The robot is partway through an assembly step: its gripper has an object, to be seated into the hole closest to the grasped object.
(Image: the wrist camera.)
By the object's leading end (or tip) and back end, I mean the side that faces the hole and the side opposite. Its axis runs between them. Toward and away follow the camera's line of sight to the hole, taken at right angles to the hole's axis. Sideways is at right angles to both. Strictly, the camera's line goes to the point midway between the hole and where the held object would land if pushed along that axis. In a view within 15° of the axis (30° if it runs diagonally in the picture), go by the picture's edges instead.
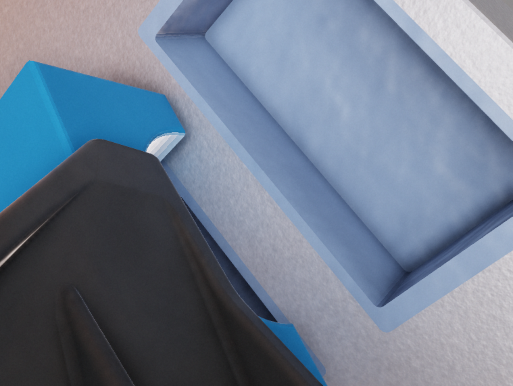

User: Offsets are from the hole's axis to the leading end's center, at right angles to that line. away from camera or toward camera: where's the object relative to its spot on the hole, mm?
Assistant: toward camera, 15.3 mm
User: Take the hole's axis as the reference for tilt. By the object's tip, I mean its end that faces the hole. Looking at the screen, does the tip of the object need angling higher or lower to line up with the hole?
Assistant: Higher
